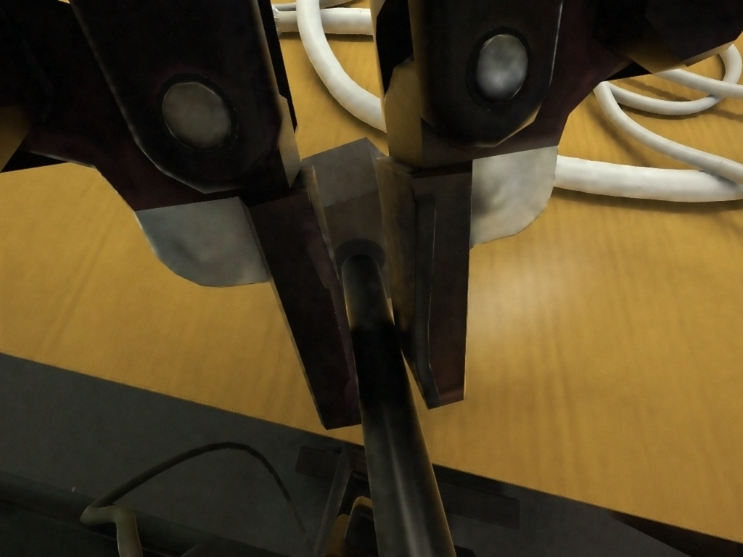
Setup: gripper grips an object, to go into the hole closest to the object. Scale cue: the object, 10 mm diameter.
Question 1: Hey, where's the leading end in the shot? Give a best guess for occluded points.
[358, 263]
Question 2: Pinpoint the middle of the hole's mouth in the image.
[359, 260]
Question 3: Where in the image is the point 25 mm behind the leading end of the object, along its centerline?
[373, 338]
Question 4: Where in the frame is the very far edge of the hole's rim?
[361, 279]
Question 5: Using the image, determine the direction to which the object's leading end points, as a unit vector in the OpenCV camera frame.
[-0.16, -0.68, 0.71]
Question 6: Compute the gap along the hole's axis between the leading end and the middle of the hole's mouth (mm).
0.4
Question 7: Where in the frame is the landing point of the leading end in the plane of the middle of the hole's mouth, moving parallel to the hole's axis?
[358, 262]
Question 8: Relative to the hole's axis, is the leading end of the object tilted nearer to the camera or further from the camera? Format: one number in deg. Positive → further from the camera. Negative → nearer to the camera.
0
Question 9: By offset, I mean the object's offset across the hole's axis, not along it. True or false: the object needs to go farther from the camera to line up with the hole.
False
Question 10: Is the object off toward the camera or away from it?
away
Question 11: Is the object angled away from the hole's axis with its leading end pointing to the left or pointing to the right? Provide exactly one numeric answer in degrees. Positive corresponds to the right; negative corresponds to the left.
-3
